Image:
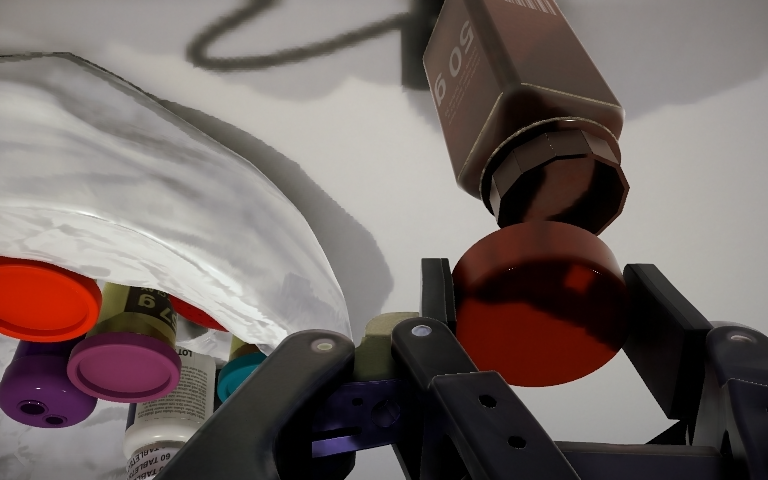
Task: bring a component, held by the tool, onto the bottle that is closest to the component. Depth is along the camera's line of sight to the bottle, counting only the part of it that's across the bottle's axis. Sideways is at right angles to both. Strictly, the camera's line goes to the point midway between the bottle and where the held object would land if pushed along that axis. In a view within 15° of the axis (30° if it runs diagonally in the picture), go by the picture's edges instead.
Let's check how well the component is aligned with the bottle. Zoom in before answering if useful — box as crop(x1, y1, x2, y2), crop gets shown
crop(210, 0, 650, 440)
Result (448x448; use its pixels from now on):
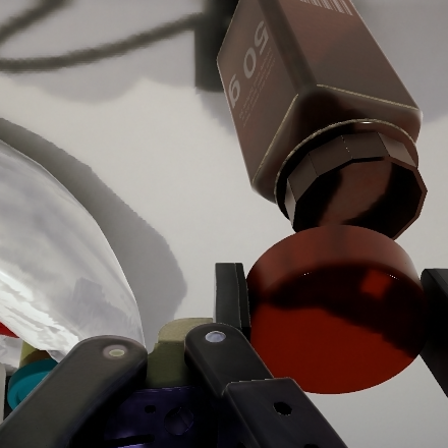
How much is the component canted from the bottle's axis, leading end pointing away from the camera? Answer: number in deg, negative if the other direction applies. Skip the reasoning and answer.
+13
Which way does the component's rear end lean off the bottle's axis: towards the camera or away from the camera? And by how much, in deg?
13° towards
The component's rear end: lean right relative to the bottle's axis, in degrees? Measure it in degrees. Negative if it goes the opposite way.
-3
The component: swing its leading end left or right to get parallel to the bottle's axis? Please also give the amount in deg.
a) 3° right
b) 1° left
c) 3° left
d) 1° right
c
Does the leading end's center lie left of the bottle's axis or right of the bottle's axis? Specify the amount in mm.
15 mm left
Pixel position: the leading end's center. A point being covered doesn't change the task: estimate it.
[328, 295]
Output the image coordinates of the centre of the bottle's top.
[359, 210]
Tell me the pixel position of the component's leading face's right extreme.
[415, 268]
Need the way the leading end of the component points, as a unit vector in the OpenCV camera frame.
[0.05, -0.57, 0.82]
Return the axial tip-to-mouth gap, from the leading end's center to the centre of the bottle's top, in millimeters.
26
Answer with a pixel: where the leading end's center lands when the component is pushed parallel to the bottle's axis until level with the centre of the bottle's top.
[304, 224]
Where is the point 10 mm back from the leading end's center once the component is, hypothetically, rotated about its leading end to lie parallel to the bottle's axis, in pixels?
[339, 327]
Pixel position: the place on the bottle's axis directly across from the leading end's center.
[390, 280]
